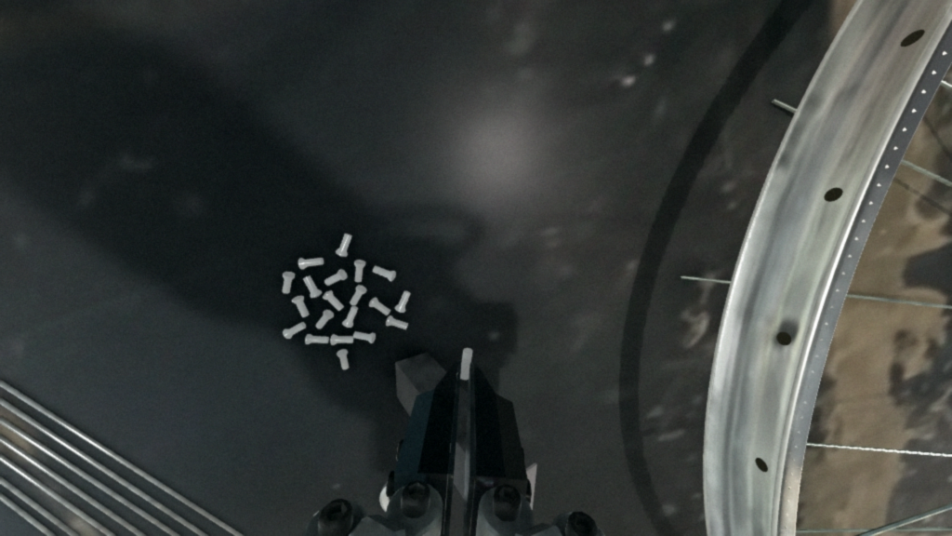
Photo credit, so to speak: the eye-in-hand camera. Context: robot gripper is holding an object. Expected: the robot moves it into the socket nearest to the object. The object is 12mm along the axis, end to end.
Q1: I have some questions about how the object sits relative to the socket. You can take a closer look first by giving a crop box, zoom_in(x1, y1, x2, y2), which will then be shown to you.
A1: zoom_in(380, 320, 540, 480)
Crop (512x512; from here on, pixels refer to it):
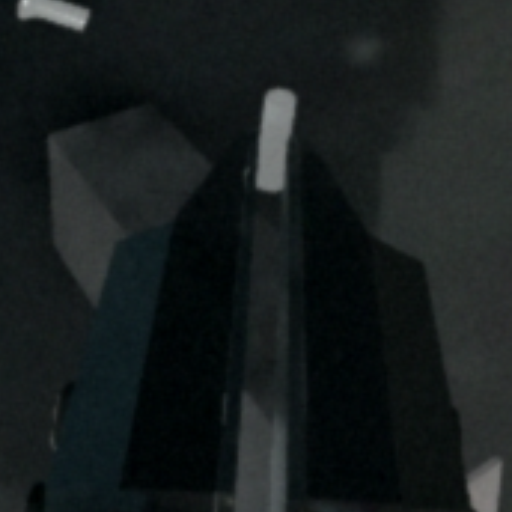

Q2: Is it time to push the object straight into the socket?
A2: No. Swing the object's rear end 6° to the left and 3° further from the camera, pivoting on its leading end. Shift the object 2.4 mm to the right and 1.9 mm further from the camera. Then guide it straight in.

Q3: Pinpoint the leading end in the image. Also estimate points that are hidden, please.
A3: (268,181)

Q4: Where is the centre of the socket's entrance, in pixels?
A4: (283,337)

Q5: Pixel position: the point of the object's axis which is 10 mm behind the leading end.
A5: (278,113)

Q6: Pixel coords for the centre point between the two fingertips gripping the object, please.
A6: (272,145)

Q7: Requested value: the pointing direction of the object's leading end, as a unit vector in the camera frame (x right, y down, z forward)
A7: [-0.13, 0.94, 0.32]

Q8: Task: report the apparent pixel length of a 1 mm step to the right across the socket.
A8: 7.4

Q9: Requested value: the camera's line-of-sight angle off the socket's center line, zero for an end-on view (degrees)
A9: 47°

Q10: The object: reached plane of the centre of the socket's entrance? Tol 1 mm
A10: no

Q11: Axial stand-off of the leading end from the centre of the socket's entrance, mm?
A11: 25.6 mm

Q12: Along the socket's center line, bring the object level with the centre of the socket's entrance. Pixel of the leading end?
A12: (265,348)

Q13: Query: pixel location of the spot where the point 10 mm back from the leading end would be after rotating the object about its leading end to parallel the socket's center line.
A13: (270,110)
